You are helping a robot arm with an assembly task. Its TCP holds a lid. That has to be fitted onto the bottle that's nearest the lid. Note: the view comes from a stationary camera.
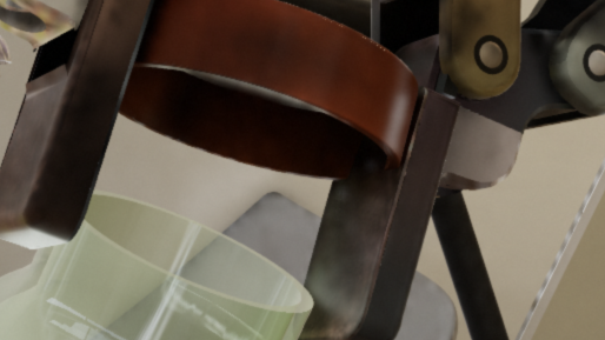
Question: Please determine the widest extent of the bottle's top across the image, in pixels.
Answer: 275 px
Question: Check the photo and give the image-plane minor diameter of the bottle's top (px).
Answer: 60 px
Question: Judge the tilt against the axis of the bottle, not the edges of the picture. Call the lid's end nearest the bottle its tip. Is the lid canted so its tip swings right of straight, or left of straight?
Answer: Right
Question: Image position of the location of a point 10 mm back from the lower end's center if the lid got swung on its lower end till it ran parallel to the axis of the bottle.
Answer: (272, 61)
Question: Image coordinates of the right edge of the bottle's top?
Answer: (315, 304)
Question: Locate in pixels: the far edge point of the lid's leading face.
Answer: (235, 162)
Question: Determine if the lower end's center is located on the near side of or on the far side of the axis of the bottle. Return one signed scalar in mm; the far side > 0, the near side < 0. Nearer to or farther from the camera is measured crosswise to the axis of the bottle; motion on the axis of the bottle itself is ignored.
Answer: 0
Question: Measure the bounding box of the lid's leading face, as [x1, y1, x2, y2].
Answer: [85, 62, 399, 181]
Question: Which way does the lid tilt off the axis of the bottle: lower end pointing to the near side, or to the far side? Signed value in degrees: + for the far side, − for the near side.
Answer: -23.0
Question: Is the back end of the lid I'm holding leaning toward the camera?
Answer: No.
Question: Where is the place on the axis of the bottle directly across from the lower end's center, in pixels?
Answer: (245, 127)
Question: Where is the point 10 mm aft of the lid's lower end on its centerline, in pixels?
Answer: (262, 60)
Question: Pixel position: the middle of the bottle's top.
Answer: (189, 249)
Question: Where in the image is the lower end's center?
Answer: (242, 125)
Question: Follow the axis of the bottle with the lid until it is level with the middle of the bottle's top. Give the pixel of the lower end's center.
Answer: (186, 247)
